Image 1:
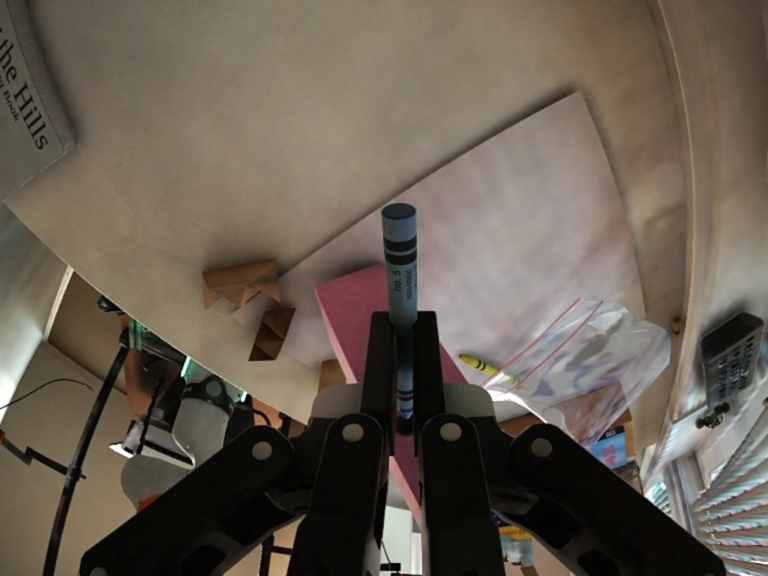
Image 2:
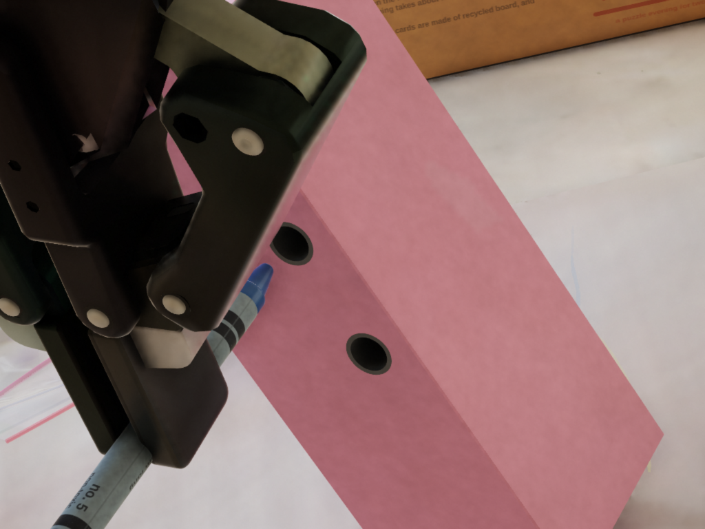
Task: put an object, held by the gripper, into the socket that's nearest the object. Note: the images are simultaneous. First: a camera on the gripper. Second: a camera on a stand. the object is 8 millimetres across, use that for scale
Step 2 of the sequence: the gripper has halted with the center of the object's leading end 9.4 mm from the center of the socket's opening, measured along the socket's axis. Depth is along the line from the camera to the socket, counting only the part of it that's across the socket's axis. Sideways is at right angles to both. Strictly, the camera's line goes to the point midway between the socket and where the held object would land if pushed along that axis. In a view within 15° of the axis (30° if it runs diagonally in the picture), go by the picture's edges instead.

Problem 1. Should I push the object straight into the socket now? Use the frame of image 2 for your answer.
Not yet. Swing the object's back end 4° to the left and 4° toward the viewer, pivoting on its leading end. Then guide it straight in.
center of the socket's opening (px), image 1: [406, 424]
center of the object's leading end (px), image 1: [406, 416]
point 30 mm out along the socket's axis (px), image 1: [405, 393]
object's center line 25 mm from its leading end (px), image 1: [405, 382]
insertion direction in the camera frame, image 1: [0.07, 0.70, 0.71]
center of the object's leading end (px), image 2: [268, 266]
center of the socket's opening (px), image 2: [290, 243]
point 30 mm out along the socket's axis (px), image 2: [221, 322]
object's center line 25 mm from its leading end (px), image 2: [213, 342]
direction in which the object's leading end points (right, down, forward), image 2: [0.42, -0.62, 0.67]
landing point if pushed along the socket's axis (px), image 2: [289, 243]
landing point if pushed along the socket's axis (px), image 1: [406, 425]
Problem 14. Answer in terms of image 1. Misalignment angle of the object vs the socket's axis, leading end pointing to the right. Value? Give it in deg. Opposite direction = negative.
0
